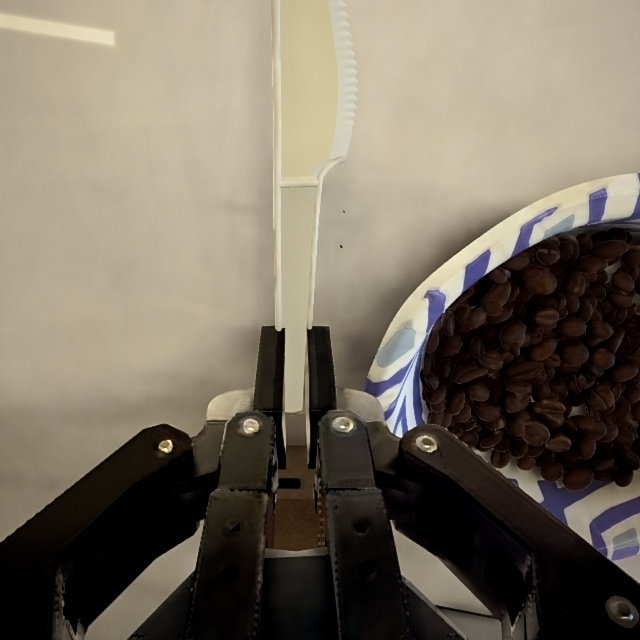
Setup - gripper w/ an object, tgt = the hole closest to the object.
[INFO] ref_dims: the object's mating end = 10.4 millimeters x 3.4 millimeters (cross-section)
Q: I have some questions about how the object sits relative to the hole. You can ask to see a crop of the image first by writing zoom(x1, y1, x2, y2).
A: zoom(170, 320, 420, 570)
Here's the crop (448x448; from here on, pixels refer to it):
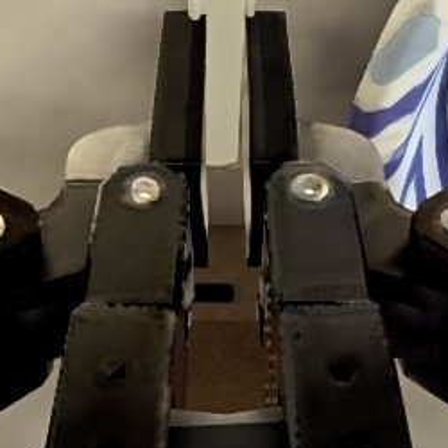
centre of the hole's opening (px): (204, 292)
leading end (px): (218, 168)
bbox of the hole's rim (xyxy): [174, 283, 234, 302]
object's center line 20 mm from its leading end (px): (220, 86)
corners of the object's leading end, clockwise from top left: (191, 163), (244, 160), (246, 172), (192, 175)
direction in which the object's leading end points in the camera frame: [-0.04, 0.79, 0.61]
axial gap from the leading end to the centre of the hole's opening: 35.0 mm
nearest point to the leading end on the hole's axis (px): (210, 154)
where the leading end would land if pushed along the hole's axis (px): (211, 306)
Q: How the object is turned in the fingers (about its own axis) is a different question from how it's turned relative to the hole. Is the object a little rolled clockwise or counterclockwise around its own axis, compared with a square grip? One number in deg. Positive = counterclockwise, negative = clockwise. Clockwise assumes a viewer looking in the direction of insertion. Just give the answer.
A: 4.7
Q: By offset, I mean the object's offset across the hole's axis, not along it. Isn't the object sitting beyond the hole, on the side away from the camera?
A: No
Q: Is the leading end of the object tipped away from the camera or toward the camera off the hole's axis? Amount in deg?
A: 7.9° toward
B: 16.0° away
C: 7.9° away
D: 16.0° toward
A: C
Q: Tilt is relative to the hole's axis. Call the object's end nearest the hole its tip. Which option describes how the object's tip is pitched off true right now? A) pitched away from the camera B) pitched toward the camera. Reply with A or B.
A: A
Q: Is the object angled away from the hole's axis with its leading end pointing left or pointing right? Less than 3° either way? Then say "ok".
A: ok
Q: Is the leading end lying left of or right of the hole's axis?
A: right
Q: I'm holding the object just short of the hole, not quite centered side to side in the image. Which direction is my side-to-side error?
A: Rightward.
